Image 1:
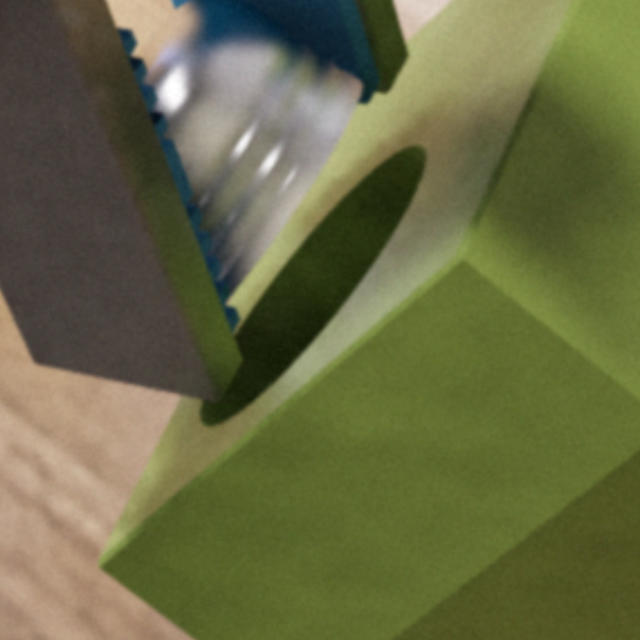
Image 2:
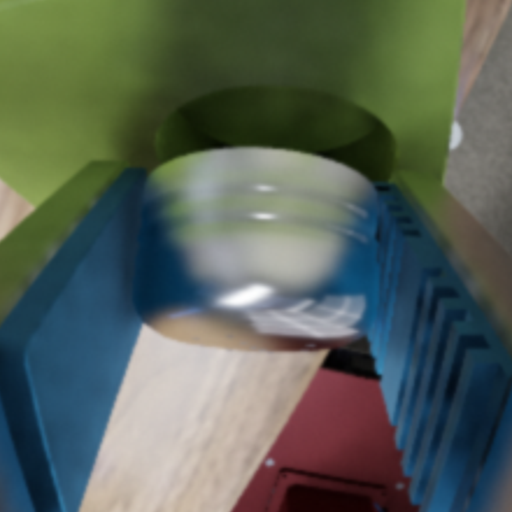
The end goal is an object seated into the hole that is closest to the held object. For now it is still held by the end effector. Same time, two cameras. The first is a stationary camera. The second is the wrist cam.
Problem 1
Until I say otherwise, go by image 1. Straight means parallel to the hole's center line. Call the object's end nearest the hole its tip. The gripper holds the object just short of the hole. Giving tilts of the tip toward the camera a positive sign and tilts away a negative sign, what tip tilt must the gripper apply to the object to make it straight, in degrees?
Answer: -4°
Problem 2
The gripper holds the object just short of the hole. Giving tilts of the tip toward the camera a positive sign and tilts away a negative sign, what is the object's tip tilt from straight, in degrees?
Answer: +4°
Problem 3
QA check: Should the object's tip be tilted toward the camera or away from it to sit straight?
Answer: The tip should be tilted 4° away from the camera.
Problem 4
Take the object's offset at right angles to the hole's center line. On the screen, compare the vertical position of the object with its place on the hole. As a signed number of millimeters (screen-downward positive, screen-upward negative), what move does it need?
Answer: +3.5 mm
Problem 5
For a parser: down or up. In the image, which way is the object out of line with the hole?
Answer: up
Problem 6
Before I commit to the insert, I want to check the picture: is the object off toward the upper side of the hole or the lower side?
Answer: It's off toward the upper side in the picture.
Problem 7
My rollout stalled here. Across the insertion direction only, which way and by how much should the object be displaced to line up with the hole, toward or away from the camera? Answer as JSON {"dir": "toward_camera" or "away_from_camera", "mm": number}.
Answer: {"dir": "away_from_camera", "mm": 1.8}
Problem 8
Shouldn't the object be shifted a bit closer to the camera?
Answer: No
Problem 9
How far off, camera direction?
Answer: 1.8 mm too close to the camera.
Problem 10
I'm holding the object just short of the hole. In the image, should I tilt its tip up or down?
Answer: Down
